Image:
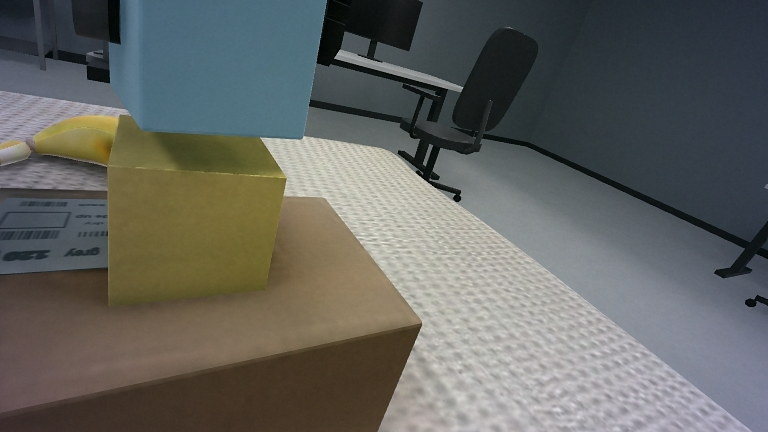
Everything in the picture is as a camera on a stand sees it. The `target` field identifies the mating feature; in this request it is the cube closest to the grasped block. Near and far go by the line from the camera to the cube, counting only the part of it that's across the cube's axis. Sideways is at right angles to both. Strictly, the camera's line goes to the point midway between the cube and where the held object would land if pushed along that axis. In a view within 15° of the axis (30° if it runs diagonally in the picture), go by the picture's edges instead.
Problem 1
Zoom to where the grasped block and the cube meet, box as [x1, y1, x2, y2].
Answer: [0, 0, 390, 390]
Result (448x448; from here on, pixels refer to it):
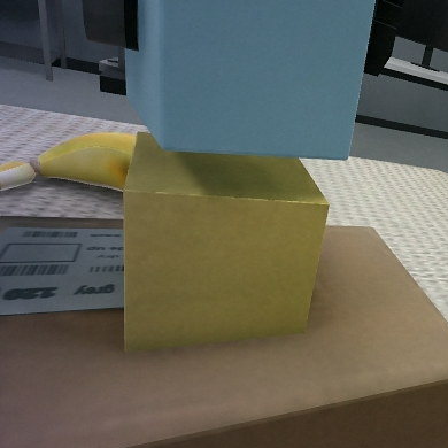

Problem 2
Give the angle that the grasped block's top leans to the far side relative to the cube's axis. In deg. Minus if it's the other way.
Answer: 1

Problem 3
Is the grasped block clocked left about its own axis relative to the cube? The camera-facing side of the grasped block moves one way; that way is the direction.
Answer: no

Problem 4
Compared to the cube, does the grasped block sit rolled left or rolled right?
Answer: right

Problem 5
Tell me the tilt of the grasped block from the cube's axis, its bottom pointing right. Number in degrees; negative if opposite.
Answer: 1

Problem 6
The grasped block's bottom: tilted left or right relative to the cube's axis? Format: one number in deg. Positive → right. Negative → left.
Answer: 1

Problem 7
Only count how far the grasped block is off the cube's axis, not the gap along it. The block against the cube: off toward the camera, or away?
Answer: toward the camera

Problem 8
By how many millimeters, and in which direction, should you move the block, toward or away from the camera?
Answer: 1.9 mm away from the camera
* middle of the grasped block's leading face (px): [238, 130]
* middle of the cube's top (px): [229, 165]
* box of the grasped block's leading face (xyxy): [126, 99, 349, 161]
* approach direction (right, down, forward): [-0.27, 0.87, 0.41]
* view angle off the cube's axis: 71°
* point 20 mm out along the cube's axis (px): [236, 70]
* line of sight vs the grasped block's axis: 76°
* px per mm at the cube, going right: 5.1
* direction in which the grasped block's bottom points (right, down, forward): [-0.25, 0.88, 0.40]
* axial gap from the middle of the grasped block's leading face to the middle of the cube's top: 8.5 mm
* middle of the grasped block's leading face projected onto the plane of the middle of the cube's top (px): [235, 169]
